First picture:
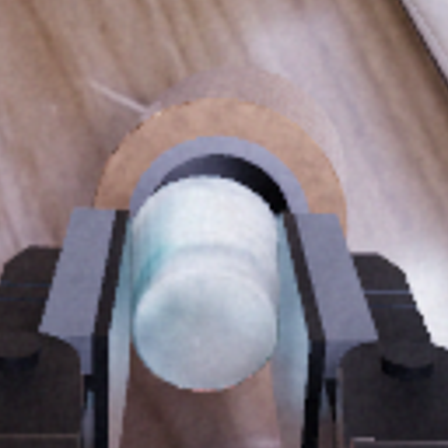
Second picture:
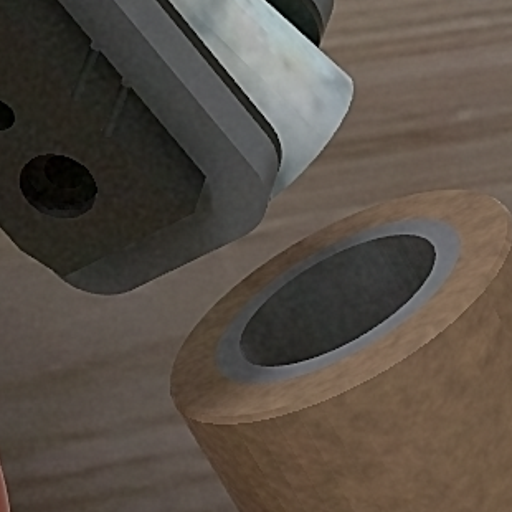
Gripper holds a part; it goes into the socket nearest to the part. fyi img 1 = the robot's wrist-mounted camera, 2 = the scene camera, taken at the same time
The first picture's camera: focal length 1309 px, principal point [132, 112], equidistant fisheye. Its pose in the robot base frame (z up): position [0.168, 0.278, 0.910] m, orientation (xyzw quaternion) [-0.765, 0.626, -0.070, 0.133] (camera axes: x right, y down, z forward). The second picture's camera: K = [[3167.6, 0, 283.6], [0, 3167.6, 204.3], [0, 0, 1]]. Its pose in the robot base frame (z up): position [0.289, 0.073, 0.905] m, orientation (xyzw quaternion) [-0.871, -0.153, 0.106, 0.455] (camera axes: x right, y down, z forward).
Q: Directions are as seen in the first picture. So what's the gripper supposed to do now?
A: Swing the part's tail end 9 degrees left and 11 degrees towards the camera, pivoting on its leading end. Move the part 0.9 mm right and 1.4 mm away from the camera. Then push it straight in.
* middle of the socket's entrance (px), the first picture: [218, 226]
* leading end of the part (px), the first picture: [204, 245]
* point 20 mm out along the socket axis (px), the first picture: [204, 268]
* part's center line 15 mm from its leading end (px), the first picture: [205, 309]
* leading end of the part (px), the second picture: [274, 151]
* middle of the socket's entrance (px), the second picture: [336, 299]
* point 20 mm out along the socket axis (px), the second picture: [231, 115]
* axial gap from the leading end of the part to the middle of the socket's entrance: 15.3 mm
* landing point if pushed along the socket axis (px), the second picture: [353, 291]
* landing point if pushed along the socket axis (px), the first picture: [215, 214]

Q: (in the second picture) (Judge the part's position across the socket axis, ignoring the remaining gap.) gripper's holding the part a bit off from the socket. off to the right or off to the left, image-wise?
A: to the right

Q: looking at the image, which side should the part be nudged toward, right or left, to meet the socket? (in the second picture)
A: left
